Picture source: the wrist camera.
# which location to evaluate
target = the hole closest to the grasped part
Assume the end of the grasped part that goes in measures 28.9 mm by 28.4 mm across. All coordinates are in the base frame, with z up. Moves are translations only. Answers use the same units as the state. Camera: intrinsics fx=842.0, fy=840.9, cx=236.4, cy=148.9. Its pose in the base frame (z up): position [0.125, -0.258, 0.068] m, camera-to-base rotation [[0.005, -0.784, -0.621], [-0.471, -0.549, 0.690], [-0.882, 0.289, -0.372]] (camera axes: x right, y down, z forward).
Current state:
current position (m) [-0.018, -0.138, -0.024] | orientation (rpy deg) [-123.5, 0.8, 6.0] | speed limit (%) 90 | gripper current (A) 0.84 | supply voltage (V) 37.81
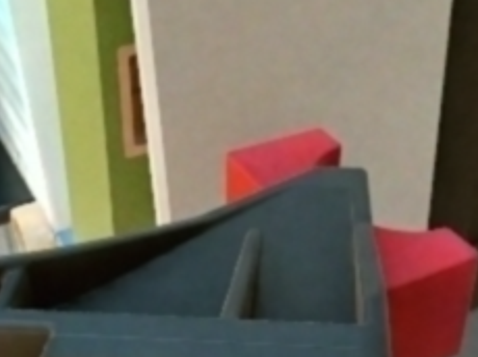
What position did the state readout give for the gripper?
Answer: [-0.018, -0.138, -0.024]
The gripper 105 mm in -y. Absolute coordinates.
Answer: [-0.018, -0.243, -0.024]
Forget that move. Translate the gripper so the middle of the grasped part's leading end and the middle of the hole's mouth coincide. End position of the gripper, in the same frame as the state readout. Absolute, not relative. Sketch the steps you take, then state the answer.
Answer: Now at [-0.018, -0.138, -0.024]
Move by [-0.003, 0.054, 0.002]
x: -0.018 - 0.003 = -0.021
y: -0.138 + 0.054 = -0.084
z: -0.024 + 0.002 = -0.022
Answer: [-0.021, -0.084, -0.022]
